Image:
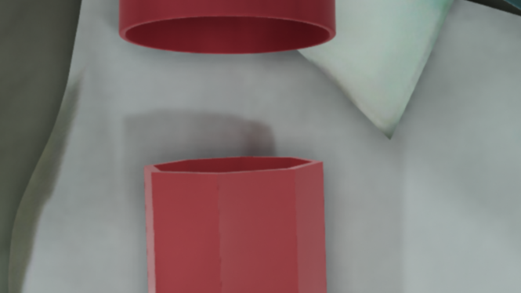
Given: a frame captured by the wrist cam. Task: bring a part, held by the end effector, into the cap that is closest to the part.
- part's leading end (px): (232, 163)
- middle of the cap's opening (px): (228, 38)
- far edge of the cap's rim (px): (229, 53)
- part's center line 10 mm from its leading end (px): (234, 226)
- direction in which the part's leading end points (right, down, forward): [-0.03, -1.00, -0.02]
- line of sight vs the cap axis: 80°

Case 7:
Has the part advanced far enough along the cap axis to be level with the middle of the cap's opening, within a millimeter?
no
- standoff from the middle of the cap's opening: 20 mm
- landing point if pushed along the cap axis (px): (230, 38)
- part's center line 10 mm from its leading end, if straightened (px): (232, 227)

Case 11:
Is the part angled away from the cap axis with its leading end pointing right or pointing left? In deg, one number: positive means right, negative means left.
-1

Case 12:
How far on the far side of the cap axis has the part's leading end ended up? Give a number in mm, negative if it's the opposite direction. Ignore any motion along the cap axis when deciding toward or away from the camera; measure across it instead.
0

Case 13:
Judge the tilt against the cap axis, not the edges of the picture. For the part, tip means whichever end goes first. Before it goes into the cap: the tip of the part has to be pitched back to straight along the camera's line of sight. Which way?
Away from the lens

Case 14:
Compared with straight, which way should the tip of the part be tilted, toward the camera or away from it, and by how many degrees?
Away from the camera, 2°
